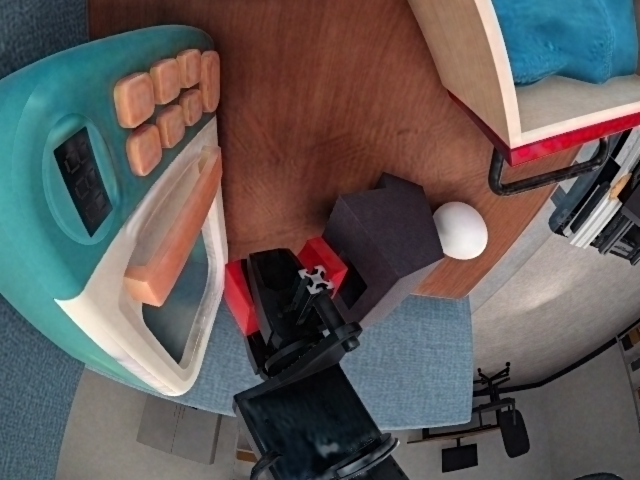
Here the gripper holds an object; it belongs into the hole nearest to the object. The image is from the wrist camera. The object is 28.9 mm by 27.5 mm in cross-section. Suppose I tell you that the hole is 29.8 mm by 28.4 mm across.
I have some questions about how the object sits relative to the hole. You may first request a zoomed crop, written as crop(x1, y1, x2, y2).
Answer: crop(180, 140, 390, 350)
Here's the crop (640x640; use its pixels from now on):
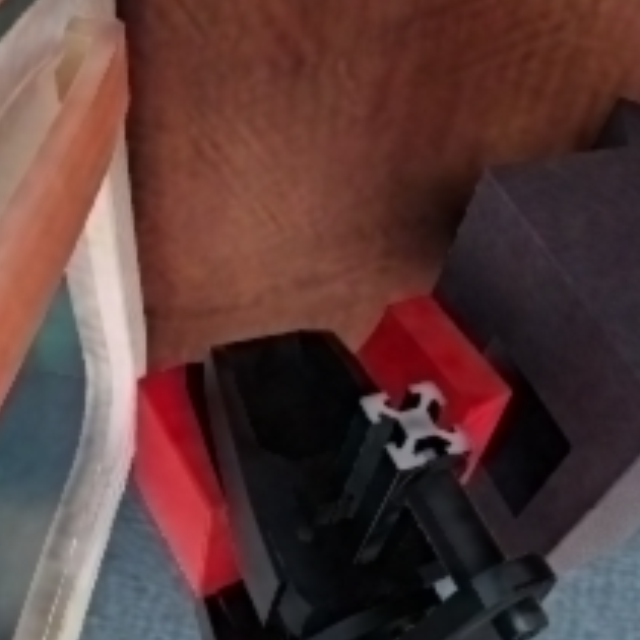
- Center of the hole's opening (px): (506, 429)
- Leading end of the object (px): (448, 390)
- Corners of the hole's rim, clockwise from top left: (494, 332), (572, 448), (515, 519), (450, 413)
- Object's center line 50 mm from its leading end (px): (218, 474)
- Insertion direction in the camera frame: [0.84, -0.22, 0.51]
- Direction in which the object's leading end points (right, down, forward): [0.78, -0.23, 0.58]
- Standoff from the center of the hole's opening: 10.6 mm
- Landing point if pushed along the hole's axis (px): (490, 376)
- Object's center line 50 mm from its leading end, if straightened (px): (208, 464)

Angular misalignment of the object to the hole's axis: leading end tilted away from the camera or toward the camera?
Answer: Away

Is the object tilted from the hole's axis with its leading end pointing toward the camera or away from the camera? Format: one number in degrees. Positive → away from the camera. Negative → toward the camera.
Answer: 5

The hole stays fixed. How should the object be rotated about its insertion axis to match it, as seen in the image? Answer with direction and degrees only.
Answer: clockwise 6 degrees

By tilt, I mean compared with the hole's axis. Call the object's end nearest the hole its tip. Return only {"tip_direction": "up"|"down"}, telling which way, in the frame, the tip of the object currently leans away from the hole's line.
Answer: {"tip_direction": "up"}

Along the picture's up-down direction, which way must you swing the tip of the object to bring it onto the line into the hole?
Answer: Downward
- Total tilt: 5°
